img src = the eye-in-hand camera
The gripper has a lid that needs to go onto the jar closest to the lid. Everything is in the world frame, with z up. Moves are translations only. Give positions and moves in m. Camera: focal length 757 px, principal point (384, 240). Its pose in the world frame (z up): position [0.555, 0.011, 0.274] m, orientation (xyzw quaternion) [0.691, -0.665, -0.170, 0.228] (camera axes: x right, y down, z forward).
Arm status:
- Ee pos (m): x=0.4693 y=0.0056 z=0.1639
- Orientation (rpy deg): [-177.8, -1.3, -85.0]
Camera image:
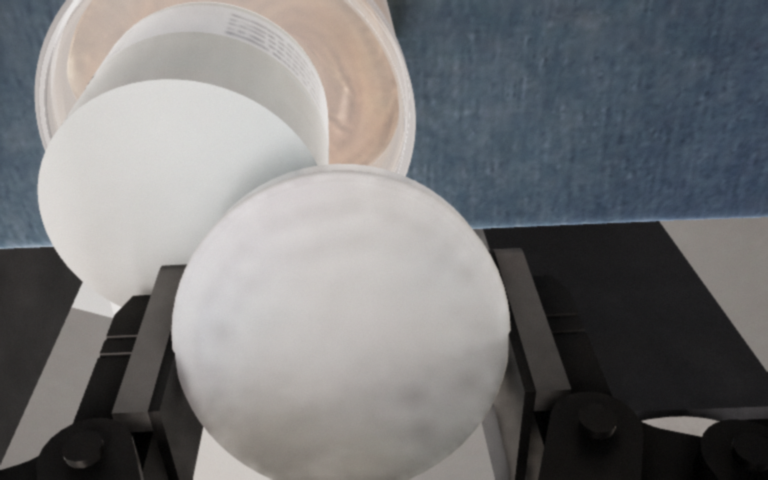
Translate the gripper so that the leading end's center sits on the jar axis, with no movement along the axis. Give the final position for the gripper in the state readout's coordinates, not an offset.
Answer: x=0.4808 y=0.0321 z=0.1639
